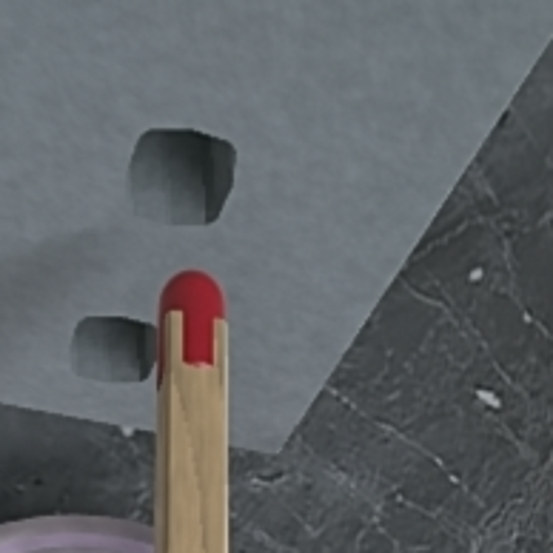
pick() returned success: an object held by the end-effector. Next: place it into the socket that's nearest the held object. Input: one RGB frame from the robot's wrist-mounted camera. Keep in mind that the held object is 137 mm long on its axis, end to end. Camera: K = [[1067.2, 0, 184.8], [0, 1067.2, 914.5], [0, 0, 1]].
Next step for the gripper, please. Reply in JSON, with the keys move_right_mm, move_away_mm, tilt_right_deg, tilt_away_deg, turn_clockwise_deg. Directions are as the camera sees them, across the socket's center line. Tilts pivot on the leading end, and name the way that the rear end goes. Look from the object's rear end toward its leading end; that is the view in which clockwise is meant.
{"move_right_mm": -0.5, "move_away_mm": 4.2, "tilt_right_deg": 4, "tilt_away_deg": 2, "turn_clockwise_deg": 0}

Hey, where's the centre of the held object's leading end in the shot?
(191, 281)

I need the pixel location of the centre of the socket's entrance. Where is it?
(180, 179)

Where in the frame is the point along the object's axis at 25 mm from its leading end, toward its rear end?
(190, 481)

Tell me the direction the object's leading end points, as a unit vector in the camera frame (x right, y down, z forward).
[0.01, -0.97, 0.26]

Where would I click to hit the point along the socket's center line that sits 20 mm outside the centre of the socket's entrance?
(190, 326)

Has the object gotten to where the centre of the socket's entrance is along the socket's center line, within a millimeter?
no

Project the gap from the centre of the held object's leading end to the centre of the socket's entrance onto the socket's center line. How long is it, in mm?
18.1 mm

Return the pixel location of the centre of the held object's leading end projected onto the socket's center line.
(189, 311)

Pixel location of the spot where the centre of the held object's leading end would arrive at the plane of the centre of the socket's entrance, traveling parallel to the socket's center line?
(182, 145)

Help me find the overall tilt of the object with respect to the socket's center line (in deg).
4°
